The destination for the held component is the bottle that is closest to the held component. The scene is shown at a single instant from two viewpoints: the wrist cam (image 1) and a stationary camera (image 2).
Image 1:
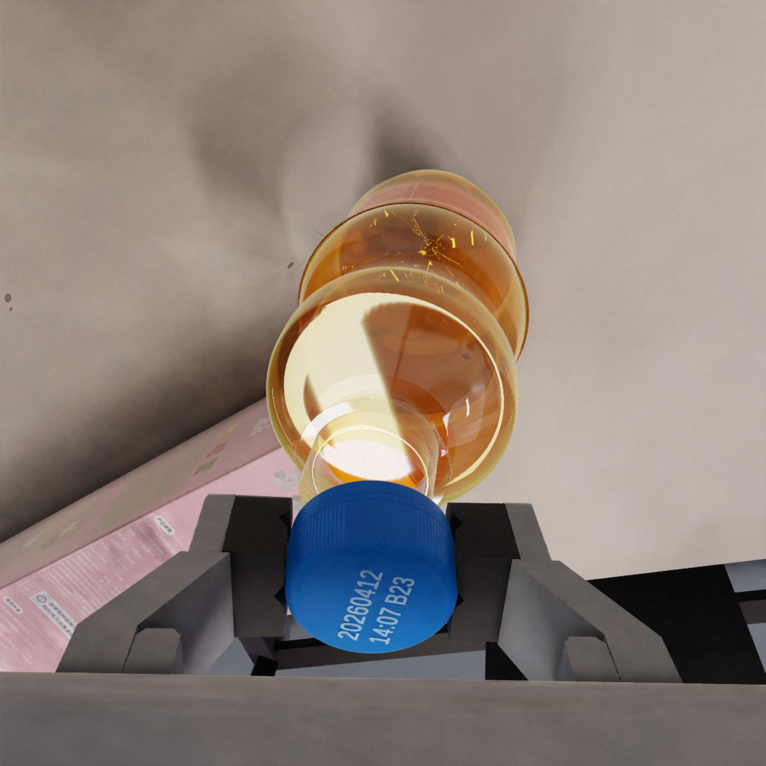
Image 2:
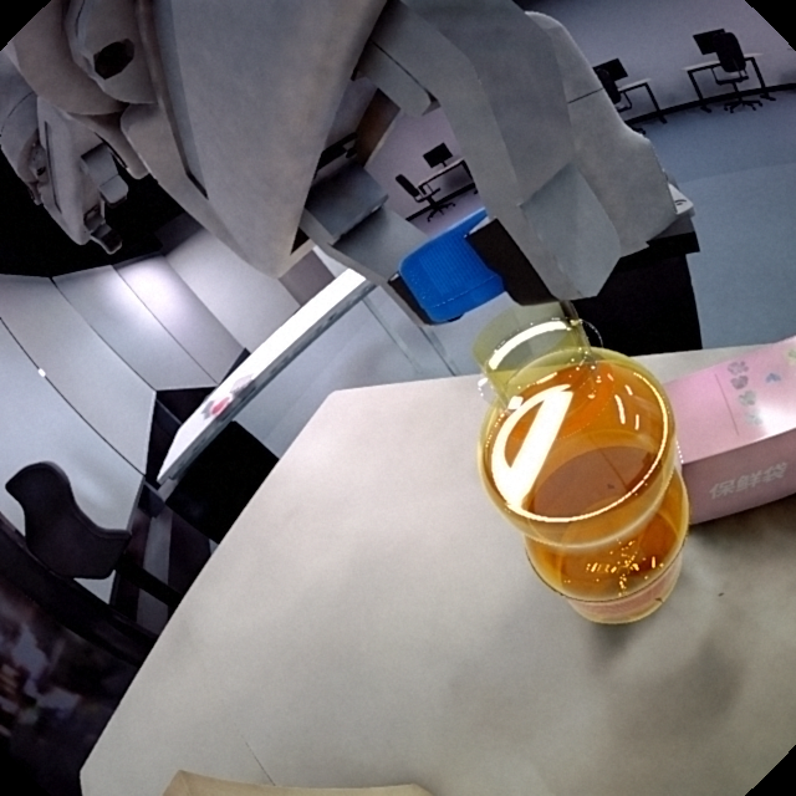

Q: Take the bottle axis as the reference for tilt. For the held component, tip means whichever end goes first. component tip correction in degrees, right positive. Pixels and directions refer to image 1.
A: 9
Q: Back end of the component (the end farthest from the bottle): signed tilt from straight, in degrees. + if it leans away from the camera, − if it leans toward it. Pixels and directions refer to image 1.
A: 4°
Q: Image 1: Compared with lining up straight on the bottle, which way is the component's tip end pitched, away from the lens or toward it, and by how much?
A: Toward the lens, 4°
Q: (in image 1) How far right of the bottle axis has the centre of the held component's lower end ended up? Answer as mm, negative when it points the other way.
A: +2.9
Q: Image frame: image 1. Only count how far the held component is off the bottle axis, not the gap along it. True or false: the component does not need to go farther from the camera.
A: False
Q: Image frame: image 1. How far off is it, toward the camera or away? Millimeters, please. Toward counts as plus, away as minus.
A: +0.7 mm
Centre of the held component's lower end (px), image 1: [371, 538]
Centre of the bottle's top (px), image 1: [369, 478]
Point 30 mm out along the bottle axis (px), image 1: [341, 587]
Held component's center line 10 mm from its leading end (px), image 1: [371, 583]
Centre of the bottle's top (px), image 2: [532, 349]
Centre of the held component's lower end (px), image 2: [487, 286]
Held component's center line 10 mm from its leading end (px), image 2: [462, 246]
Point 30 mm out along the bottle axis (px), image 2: [467, 234]
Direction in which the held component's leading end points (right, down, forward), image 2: [0.57, 0.77, 0.30]
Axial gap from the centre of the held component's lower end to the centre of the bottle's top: 17.6 mm
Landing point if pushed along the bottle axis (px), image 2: [522, 348]
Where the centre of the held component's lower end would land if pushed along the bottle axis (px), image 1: [384, 479]
